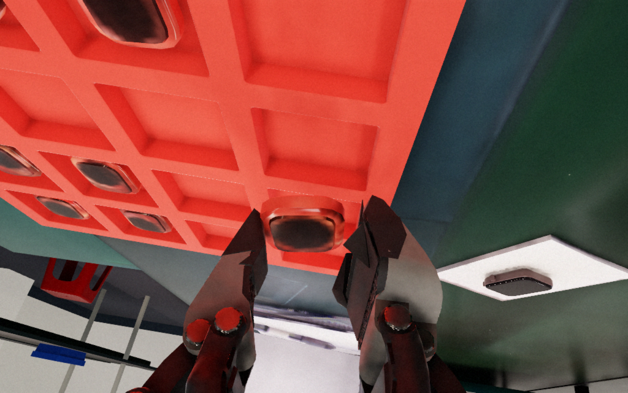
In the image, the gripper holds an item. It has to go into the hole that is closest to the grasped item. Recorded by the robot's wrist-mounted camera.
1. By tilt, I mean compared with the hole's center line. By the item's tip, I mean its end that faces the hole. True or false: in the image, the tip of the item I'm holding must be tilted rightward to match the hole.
True
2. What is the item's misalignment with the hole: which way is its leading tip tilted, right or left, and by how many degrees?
Left, 8 degrees
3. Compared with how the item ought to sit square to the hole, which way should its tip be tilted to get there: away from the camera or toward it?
Toward it
